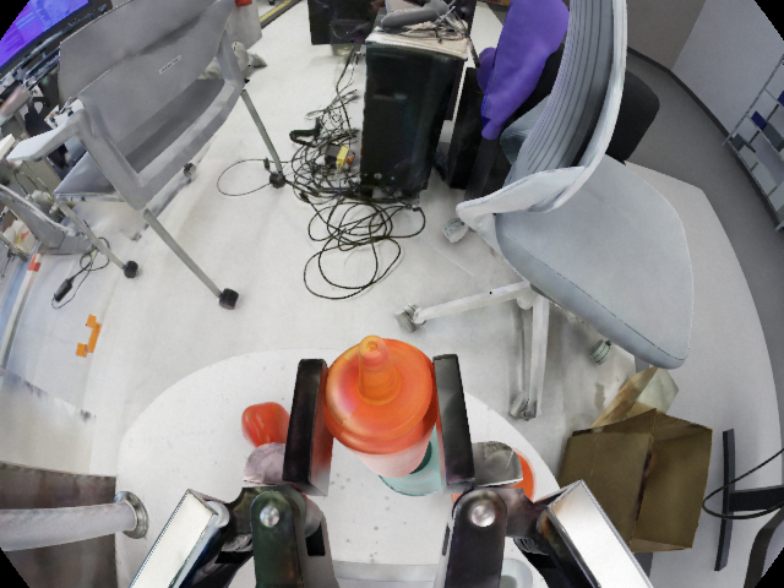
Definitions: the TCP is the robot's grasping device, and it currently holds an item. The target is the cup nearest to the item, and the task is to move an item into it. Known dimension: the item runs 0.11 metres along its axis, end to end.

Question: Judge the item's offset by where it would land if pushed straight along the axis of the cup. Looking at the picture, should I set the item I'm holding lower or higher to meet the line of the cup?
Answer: lower

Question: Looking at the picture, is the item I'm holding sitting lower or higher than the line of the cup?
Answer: higher

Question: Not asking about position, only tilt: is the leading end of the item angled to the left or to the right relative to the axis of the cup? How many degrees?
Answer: Right, 4°

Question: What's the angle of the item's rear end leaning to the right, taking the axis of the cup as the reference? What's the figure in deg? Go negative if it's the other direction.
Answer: -4

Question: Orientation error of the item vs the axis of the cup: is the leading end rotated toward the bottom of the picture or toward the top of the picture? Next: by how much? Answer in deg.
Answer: Down, 7°

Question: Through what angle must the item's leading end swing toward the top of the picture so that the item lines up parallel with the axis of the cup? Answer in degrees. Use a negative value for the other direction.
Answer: 7

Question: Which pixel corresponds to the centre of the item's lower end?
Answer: [392, 446]

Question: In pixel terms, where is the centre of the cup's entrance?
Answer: [418, 454]

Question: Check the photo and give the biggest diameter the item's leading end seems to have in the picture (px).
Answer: 66 px

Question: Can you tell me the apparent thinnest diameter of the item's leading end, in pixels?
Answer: 62 px

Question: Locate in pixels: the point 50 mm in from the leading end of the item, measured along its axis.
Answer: [390, 432]

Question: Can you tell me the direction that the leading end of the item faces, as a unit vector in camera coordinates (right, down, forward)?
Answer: [0.02, 0.55, 0.84]

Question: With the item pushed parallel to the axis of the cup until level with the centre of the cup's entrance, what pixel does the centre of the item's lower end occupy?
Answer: [392, 446]
